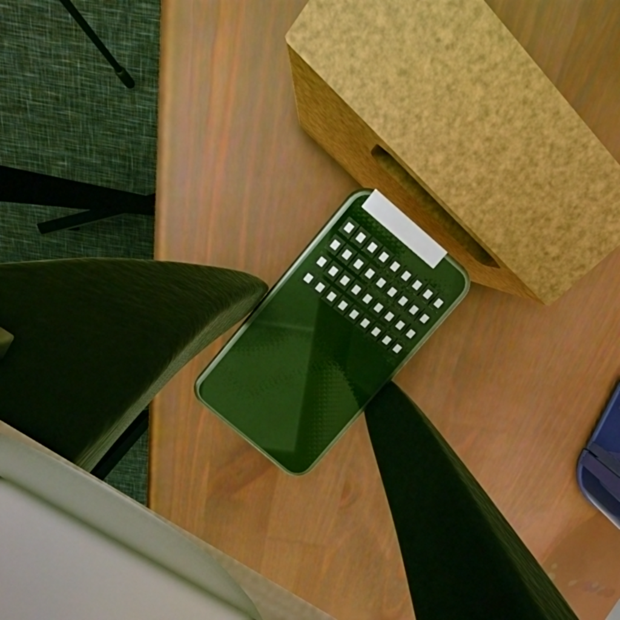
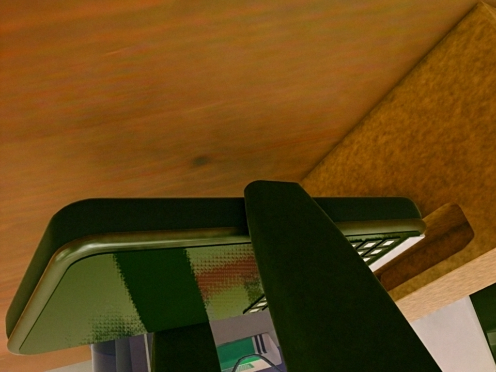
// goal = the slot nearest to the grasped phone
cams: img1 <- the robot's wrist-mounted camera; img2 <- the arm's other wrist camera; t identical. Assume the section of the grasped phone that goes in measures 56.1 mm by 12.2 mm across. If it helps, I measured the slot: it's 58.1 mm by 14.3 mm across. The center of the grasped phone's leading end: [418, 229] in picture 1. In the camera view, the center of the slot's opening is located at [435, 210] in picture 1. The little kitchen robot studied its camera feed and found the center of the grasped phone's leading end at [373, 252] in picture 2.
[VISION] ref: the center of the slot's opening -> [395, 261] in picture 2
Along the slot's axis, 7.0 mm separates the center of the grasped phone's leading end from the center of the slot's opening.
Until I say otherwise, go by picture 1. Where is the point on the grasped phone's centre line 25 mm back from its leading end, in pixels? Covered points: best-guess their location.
[373, 284]

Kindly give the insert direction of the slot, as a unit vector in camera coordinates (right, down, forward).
[0.65, -0.73, -0.22]

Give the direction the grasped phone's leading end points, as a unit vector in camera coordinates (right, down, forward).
[0.61, -0.78, -0.16]

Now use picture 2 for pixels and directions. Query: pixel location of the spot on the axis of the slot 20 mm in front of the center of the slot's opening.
[351, 262]

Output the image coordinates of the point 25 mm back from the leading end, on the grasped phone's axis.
[313, 259]

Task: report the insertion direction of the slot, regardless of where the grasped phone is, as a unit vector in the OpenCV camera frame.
[0.85, 0.07, 0.52]

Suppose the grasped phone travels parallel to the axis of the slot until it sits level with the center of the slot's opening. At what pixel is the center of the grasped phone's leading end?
[388, 252]

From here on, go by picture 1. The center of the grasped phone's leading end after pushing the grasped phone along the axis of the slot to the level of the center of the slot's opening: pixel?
[433, 214]

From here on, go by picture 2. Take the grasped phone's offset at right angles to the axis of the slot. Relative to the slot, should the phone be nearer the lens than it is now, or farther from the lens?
Nearer

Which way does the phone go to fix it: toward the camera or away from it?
Toward the camera, 3.1 mm.

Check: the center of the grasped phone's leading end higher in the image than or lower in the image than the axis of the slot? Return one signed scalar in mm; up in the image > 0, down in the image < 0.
3.2

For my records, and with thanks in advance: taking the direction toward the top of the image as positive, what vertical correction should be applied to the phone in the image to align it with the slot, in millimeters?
-3.2 mm

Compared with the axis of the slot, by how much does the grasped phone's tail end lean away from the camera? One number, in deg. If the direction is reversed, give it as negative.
1

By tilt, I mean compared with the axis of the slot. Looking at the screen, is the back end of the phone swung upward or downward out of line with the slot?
downward

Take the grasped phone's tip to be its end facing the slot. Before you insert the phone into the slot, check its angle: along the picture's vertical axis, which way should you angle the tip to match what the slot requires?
Down
